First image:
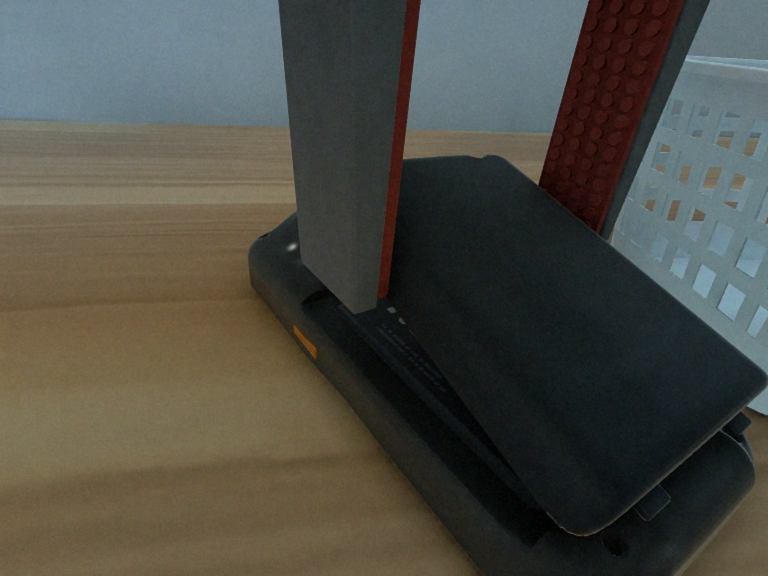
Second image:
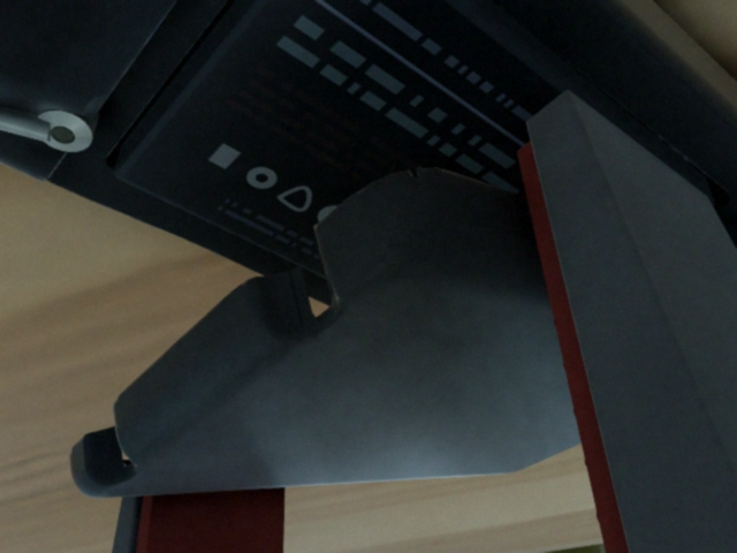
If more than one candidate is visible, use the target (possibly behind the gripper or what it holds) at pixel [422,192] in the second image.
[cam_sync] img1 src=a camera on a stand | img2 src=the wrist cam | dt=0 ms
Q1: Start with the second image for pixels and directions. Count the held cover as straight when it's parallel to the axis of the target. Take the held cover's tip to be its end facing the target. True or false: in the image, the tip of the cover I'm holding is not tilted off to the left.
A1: False
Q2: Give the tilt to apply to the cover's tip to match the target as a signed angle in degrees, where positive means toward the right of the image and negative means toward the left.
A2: +13°
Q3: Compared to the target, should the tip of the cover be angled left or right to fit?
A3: Right.
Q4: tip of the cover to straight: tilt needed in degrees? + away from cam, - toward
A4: +11°
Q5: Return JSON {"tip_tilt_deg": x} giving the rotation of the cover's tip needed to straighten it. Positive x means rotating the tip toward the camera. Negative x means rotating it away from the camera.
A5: {"tip_tilt_deg": -11}
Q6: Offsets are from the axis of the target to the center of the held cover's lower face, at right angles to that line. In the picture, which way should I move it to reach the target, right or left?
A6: left
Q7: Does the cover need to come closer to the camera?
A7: Yes.
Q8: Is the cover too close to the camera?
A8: No.
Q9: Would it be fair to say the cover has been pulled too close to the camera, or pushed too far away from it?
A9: pushed
